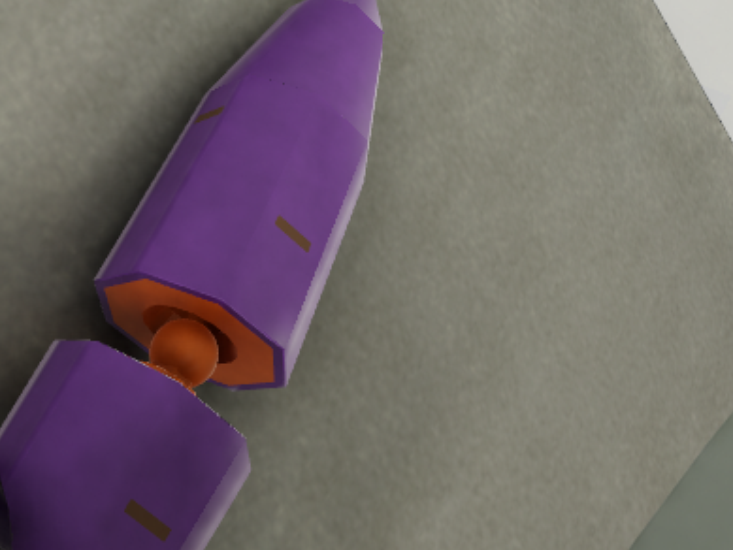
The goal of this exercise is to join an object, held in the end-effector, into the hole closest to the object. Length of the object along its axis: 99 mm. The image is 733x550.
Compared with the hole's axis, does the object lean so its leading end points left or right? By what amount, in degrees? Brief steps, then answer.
Leading end at (200, 325)
30 mm back along its center line: (102, 487)
If it were straight, that would be at (118, 493)
The difference has a component of 16.9 px left
At about 6.7 px/mm, that's 16.9 / 6.7 = 2.5 mm
Its tail end leans asin(2.5 / 30) = 5° that way, so its leading end points right
So: right, 5 degrees

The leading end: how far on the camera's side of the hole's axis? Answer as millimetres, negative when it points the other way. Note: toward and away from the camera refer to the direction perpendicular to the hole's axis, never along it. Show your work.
Leading end at (200, 325), hole at (189, 334)
Gap along the axis ≈ 0.6 mm
Pushed straight in, it lands at (202, 322)
Its miss has a component of 16.0 px towards the camera
Scale that way ≈ 2.33 px/mm
Offset = 16.0 / 2.33 = 6.9 mm
So: 6.9

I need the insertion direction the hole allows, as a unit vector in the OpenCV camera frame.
[0.42, -0.78, 0.46]

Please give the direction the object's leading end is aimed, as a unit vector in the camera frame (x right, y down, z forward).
[0.51, -0.77, 0.40]
